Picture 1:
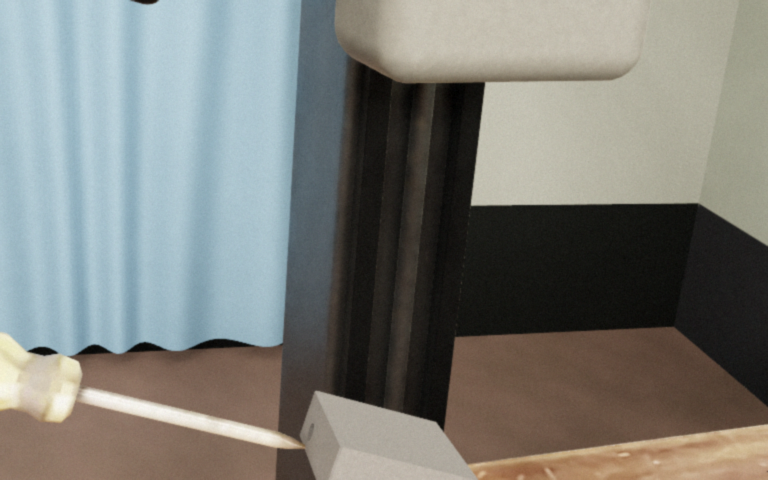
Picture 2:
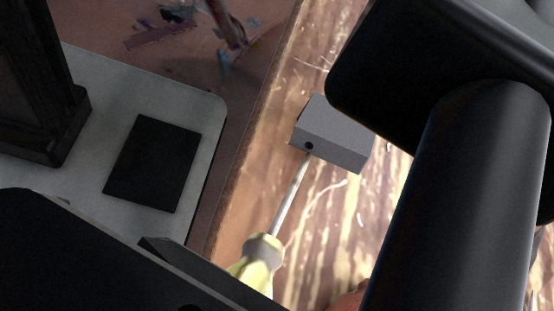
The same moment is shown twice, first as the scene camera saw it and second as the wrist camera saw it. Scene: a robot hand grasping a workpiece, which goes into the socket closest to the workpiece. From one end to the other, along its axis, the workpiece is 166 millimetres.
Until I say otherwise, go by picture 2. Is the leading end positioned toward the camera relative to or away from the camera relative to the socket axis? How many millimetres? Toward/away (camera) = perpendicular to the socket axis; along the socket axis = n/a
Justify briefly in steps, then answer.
Picture 2: leading end at (309, 152), socket at (308, 145)
Picture 1: leading end at (304, 446), socket at (310, 432)
Let g be the gap along the axis, d the offset away from picture 2's camera, and s the offset to the right in picture 2
s ≈ 2.2 mm
In picture 2 it looks 3.7 mm out along the axis: 0.64 g + 0.77 d - 0.01 s = 3.7
In picture 1 it looks 0.7 mm out along the axis: 0.97 g + 0.09 d - 0.23 s = 0.7
Solving: g = 0.9 mm, d = 4.1 mm
Final answer: 4.1 mm away
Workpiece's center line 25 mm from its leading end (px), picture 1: (226, 427)
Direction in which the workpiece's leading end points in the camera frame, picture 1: [0.93, 0.27, 0.26]
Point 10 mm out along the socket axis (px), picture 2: (303, 155)
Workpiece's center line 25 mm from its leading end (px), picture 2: (296, 179)
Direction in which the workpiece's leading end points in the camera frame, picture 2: [0.35, -0.61, 0.72]
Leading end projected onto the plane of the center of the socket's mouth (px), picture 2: (309, 151)
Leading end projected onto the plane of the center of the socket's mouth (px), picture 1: (307, 447)
